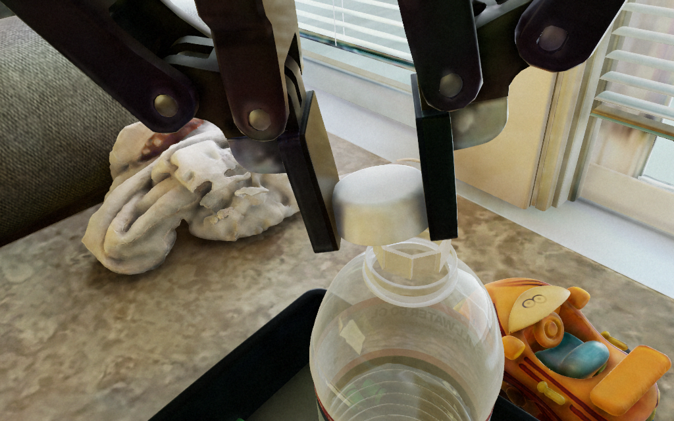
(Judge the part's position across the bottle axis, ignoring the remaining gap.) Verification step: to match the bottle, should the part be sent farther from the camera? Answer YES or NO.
YES
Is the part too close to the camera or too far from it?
Too close
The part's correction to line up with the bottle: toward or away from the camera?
Away
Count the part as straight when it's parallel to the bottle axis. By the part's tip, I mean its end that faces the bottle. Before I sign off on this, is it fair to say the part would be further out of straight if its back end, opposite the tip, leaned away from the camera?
Yes
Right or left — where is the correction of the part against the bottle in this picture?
Right
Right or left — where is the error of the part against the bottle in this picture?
Left
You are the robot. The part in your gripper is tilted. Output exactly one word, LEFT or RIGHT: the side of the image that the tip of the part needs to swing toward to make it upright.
LEFT
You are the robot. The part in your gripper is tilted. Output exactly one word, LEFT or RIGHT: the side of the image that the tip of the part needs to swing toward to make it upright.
LEFT
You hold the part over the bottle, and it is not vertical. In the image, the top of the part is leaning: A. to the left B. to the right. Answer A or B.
A
